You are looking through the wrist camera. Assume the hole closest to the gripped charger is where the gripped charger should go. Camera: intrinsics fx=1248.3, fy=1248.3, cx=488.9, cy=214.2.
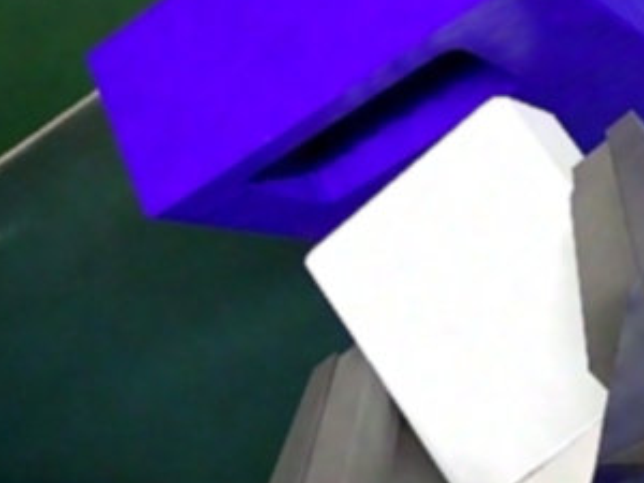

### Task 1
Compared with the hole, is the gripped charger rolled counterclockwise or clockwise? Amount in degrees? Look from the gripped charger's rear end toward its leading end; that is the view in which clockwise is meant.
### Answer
clockwise, 1°
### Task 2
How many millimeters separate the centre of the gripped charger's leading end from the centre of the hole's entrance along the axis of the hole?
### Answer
9.2 mm
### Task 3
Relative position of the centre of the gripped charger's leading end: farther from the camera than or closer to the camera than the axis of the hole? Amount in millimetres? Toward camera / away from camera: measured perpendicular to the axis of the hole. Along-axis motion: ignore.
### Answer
farther, 2.3 mm
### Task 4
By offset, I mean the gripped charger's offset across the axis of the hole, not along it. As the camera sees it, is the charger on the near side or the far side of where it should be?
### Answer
the far side
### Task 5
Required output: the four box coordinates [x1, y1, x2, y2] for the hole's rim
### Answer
[234, 44, 529, 204]
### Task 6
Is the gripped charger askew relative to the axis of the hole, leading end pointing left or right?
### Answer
left
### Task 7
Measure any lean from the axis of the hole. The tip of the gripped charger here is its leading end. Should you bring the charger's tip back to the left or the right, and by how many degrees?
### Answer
The right, 10°
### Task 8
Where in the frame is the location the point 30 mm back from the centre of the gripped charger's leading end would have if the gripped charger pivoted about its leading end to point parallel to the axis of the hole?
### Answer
[514, 373]
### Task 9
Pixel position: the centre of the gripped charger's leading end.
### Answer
[429, 184]
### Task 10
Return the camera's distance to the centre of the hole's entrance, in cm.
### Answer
18.2 cm
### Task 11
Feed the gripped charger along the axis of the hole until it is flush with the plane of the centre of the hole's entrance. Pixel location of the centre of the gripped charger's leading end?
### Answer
[405, 130]
